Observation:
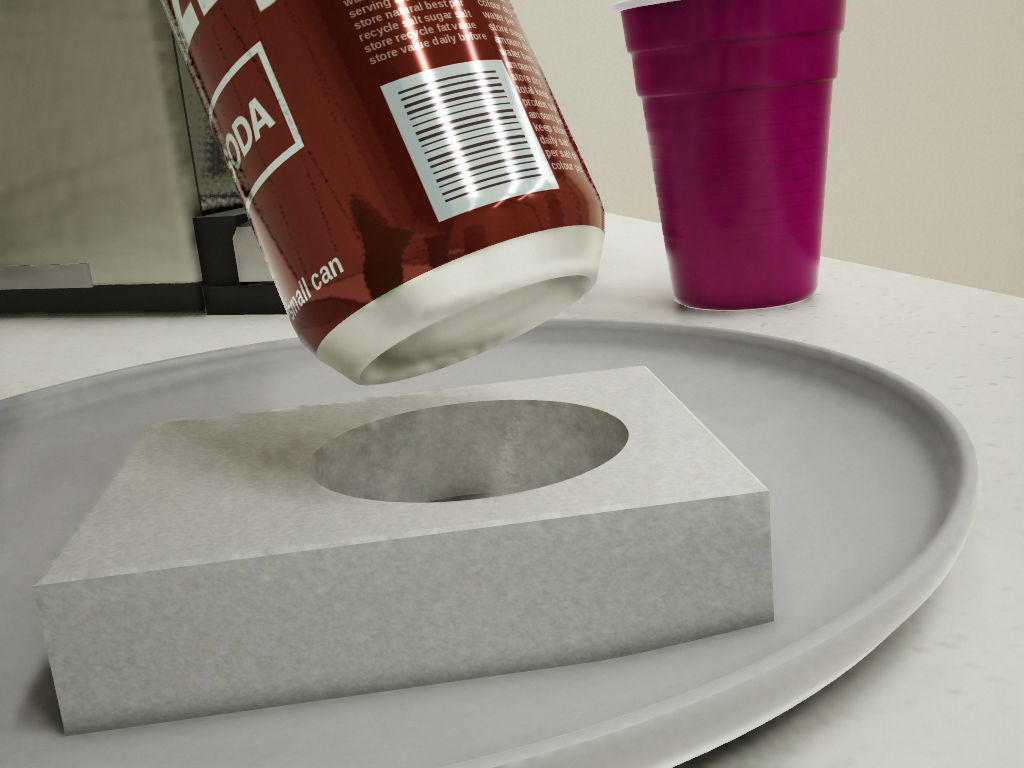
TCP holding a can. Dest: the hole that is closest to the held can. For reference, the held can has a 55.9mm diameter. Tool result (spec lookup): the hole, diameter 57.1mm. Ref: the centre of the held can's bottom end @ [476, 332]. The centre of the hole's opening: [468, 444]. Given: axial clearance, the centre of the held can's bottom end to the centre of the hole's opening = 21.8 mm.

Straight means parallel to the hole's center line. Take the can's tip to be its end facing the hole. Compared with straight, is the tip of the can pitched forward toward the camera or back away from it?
The tip is pitched forward toward the camera.
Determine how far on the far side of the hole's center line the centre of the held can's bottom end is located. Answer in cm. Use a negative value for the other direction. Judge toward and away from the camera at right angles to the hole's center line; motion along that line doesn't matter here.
-0.73
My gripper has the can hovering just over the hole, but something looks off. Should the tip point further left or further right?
Further left.
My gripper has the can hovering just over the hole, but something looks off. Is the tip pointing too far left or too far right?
Too far right.
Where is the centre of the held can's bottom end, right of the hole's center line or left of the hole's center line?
Right
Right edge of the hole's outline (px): [626, 427]
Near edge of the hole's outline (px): [473, 499]
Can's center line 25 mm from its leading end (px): [419, 199]
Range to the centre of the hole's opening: 20.3 cm
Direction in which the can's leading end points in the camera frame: [0.39, 0.91, -0.13]
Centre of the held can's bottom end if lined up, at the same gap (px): [455, 325]
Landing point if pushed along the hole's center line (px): [489, 454]
